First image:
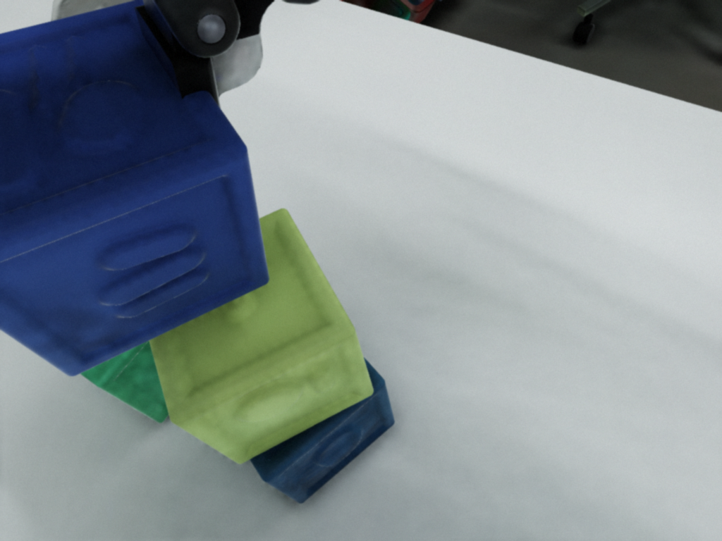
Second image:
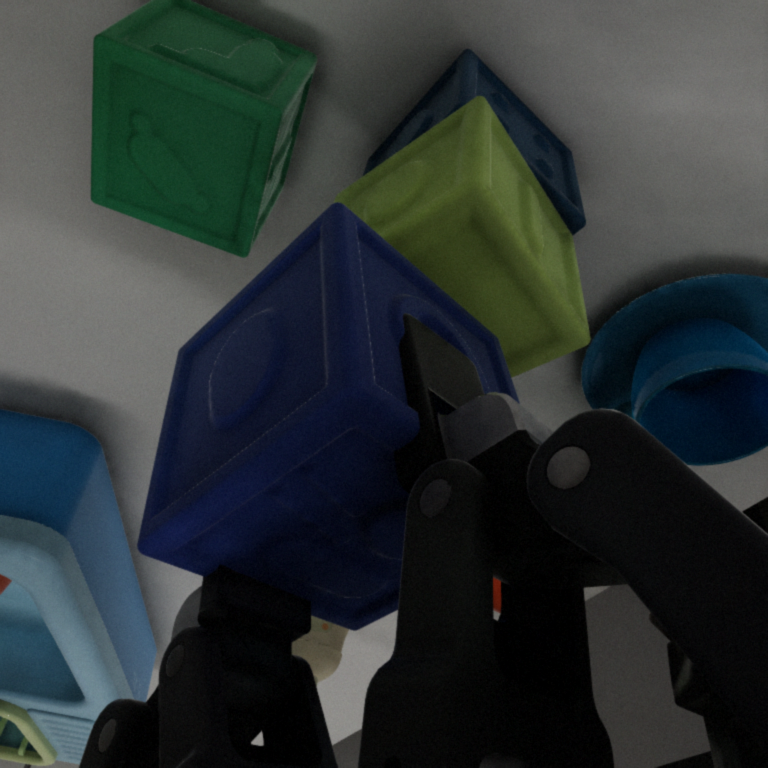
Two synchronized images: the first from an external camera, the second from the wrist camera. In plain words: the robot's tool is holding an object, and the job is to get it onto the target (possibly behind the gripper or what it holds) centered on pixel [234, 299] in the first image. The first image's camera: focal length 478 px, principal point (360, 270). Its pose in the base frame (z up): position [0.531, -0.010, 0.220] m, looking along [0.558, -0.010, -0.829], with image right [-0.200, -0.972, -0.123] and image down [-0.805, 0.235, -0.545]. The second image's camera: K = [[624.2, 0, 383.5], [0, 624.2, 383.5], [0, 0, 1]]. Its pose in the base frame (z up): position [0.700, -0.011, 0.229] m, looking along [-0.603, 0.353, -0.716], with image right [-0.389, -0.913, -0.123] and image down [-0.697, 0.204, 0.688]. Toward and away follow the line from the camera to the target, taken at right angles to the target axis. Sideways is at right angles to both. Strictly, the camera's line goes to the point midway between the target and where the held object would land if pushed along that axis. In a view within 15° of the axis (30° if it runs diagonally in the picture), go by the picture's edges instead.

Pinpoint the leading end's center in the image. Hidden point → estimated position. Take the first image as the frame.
(141, 254)

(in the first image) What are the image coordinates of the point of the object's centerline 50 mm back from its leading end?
(56, 115)

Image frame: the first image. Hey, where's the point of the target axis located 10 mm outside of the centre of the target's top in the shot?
(222, 282)

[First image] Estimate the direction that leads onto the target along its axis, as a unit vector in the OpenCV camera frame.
[0.12, 0.54, 0.83]

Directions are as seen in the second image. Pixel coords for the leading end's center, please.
(340, 342)

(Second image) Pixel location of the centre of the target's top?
(445, 320)

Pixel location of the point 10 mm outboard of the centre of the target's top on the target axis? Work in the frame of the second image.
(443, 345)

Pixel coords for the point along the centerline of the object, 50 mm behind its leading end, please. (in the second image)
(348, 525)

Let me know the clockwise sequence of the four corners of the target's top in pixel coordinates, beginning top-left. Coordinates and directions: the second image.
(297, 294), (479, 179), (593, 345), (420, 420)

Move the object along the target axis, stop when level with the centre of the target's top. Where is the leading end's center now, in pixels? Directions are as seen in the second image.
(351, 303)

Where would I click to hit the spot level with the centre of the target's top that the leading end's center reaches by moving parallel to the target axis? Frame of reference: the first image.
(166, 282)

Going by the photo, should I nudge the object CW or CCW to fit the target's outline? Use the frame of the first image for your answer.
Nudge it 5° CW.

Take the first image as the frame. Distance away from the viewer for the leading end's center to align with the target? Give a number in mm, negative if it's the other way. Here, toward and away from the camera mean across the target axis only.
-20.7

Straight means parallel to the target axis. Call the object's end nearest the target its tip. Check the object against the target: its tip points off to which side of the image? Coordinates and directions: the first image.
Left

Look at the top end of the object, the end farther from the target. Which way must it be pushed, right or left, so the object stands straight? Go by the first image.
Left

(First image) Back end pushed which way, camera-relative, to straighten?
Away from the camera.

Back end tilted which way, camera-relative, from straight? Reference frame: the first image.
Toward the camera.
